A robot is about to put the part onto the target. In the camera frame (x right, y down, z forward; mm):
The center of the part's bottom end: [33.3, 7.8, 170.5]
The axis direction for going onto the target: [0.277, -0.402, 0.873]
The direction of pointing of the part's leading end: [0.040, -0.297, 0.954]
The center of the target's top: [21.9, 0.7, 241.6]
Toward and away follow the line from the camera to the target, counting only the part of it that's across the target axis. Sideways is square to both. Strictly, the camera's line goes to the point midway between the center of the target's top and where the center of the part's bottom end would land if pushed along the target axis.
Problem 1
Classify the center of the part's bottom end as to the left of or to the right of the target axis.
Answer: right

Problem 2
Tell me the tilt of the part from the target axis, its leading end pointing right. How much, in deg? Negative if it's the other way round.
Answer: -11

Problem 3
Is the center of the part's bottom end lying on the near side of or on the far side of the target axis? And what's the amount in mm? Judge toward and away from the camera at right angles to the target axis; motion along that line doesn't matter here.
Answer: near side, 30.3 mm

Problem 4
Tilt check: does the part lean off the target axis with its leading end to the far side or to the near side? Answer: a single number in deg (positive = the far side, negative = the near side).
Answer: 11
